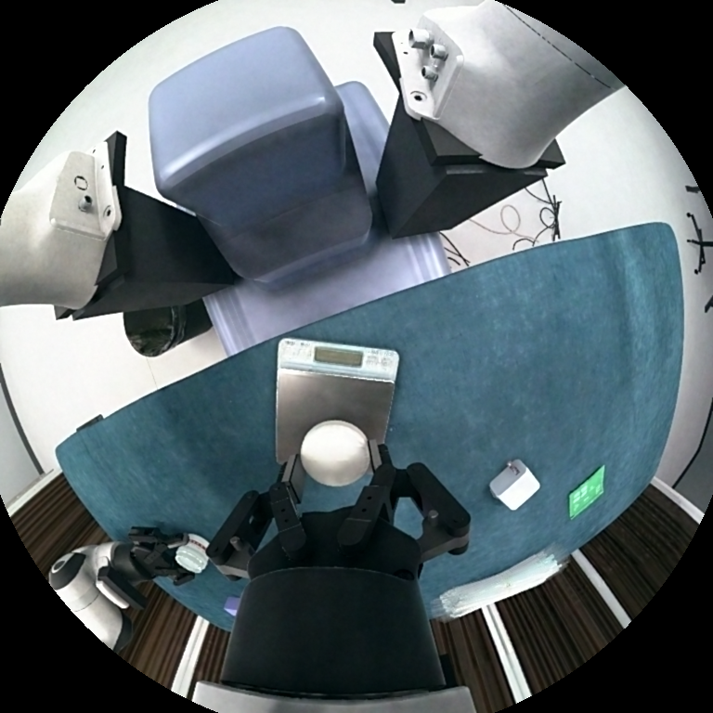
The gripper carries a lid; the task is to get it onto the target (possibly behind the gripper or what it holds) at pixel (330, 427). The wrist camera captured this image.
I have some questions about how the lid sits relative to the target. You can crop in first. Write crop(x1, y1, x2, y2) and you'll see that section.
crop(220, 290, 460, 530)
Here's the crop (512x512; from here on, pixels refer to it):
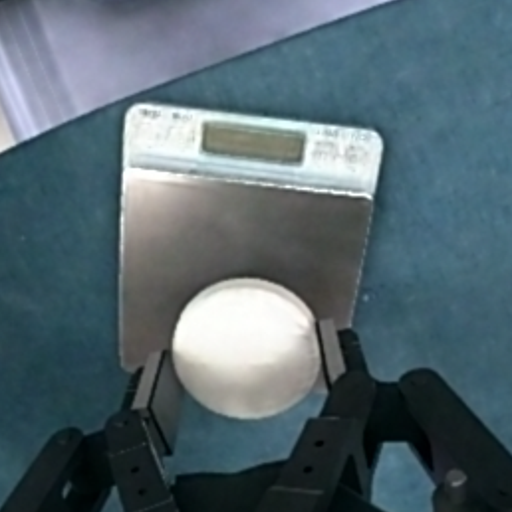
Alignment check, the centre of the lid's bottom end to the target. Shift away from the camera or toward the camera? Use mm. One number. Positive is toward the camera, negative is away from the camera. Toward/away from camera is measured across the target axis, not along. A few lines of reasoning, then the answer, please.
Leading end at (247, 345), target at (237, 293)
Gap along the axis ≈ 29.0 mm
Pushed straight on, it lands at (250, 308)
Its miss has a component of 13.4 px away from the camera
Scale that way ≈ 2.02 px/mm
Offset = 13.4 / 2.02 = 6.6 mm
Answer: 6.6
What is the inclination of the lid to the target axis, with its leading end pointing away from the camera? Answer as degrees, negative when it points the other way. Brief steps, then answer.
If it were straight, the lid would be seen about 34° from end-on
It's seen about 25° from end-on
Its rear end leans 34 - 25 = 9° toward the camera, so its leading end points away from the camera
Answer: 9
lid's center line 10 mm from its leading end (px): (246, 356)
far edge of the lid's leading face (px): (241, 406)
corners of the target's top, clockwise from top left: (122, 165), (376, 195), (336, 394), (120, 371)
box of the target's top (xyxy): [120, 165, 376, 394]
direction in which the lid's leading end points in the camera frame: [-0.01, -0.08, 1.00]
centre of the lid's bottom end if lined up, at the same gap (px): (232, 329)
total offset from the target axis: 9.0 mm
